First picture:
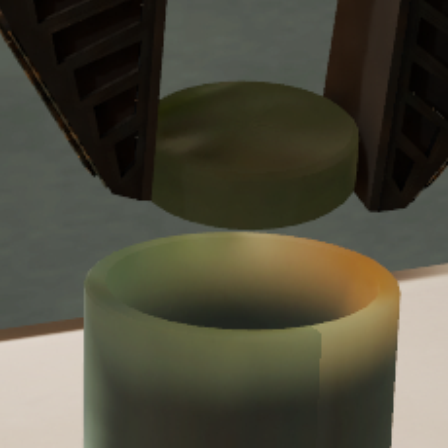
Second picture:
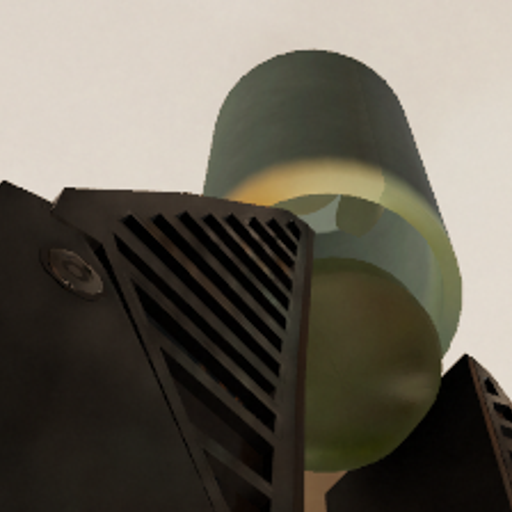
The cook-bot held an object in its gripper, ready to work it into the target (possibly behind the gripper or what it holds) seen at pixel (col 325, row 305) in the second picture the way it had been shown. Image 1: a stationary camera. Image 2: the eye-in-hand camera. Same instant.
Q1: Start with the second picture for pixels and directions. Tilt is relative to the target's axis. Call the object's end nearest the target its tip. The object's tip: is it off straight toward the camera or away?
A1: Away, by 7°.
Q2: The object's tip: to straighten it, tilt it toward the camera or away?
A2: Toward, by 7°.
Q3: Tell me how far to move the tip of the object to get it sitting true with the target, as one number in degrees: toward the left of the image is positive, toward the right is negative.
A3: -10°
